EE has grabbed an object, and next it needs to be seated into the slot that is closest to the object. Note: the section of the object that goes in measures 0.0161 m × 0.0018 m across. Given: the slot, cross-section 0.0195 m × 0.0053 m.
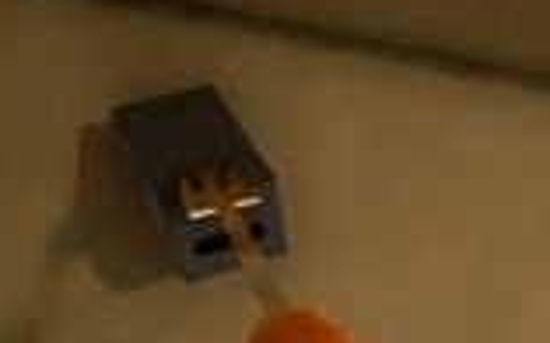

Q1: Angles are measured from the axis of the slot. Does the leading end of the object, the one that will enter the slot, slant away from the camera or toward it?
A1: away
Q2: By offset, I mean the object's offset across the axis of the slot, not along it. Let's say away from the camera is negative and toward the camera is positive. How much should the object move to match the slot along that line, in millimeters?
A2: -23 mm
